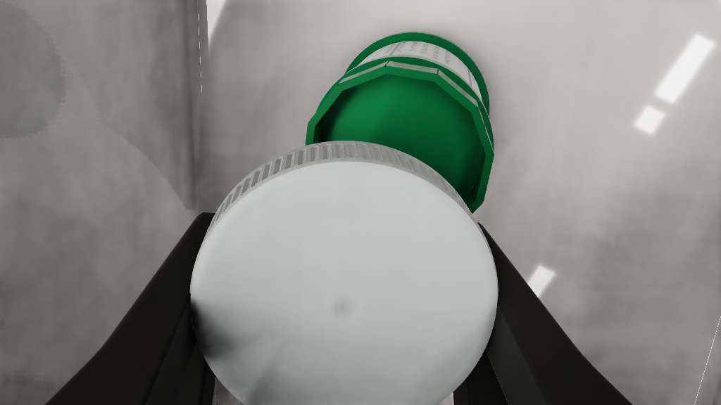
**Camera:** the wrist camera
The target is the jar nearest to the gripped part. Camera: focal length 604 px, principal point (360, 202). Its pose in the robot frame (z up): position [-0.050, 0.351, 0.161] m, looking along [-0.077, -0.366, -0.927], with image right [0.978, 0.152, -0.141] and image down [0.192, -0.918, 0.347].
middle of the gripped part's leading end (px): (343, 279)
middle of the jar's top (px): (395, 162)
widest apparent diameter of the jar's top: 191 px
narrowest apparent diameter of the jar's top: 180 px
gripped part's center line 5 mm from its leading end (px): (345, 295)
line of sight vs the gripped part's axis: 26 deg
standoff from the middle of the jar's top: 29.4 mm
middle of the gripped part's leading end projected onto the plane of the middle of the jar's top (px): (369, 207)
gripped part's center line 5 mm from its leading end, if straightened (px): (337, 295)
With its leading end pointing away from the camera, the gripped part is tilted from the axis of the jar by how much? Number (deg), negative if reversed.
5
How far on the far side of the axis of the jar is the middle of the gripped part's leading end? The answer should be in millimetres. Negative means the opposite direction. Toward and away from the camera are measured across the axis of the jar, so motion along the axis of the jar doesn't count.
10.1
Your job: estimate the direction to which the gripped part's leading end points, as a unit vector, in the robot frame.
[-0.20, -0.06, -0.98]
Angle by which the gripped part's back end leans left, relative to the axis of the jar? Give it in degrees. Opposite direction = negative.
-11
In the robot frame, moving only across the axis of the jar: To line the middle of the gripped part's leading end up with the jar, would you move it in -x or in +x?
+x
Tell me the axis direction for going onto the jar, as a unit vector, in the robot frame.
[0.00, 0.00, -1.00]
